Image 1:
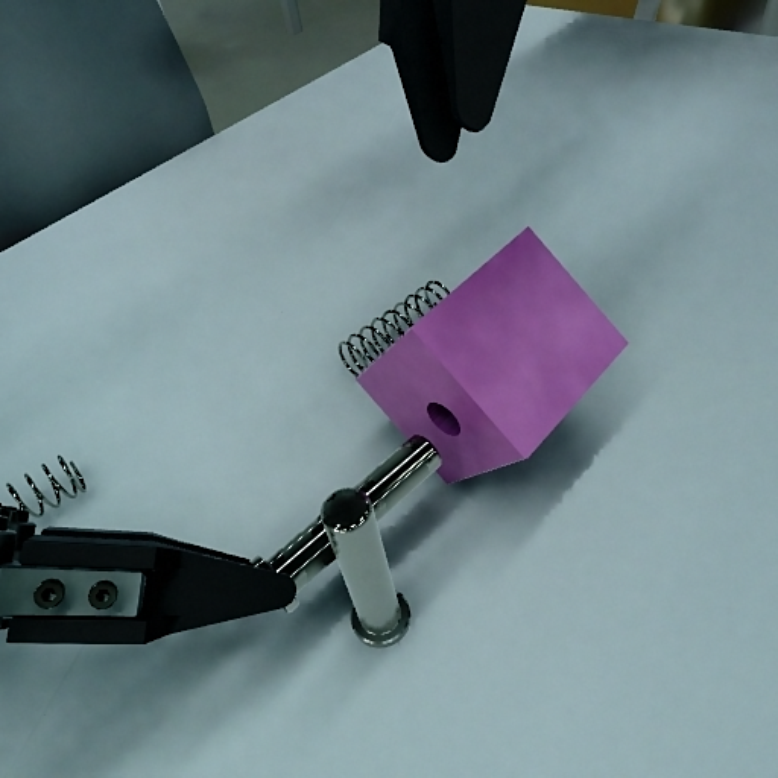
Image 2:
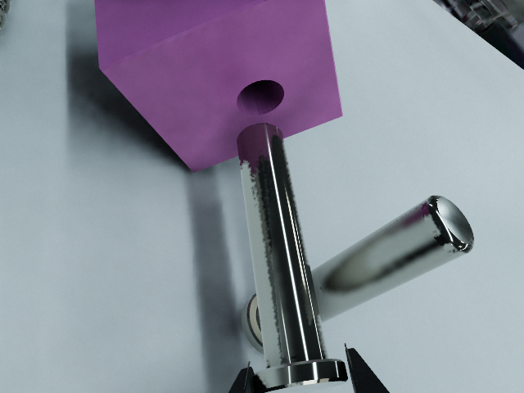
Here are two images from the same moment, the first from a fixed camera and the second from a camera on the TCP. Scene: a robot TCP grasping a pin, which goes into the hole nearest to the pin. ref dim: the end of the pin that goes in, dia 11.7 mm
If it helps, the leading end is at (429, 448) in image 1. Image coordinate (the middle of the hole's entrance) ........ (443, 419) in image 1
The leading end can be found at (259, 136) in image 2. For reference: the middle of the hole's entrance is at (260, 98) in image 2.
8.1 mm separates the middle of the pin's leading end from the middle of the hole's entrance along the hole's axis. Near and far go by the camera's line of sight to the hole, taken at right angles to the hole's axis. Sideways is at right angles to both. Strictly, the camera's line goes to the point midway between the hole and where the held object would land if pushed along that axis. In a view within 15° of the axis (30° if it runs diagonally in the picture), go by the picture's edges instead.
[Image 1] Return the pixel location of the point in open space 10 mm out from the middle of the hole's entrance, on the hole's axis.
(421, 441)
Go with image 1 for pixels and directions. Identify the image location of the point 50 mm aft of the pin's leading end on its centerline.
(293, 566)
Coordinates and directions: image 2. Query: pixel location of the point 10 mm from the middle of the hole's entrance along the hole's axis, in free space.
(270, 128)
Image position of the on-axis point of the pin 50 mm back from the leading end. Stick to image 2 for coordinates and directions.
(293, 340)
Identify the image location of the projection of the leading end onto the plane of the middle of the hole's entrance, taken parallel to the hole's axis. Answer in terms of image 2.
(252, 112)
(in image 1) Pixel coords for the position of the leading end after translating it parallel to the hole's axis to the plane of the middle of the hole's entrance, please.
(446, 431)
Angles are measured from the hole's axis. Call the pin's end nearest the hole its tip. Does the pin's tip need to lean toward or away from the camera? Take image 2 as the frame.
It needs to lean toward the camera.
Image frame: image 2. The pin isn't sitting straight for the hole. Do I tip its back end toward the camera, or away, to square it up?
Away
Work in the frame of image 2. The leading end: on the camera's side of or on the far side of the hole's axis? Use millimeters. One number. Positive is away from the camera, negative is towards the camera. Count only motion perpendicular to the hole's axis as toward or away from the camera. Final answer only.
+4
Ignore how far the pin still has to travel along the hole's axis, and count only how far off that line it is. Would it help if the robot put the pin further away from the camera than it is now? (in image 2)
No
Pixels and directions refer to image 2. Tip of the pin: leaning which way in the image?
Right
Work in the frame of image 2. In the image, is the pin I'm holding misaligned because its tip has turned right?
Yes
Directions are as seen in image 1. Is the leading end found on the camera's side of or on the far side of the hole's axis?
Far side
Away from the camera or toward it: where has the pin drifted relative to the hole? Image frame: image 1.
Away from it
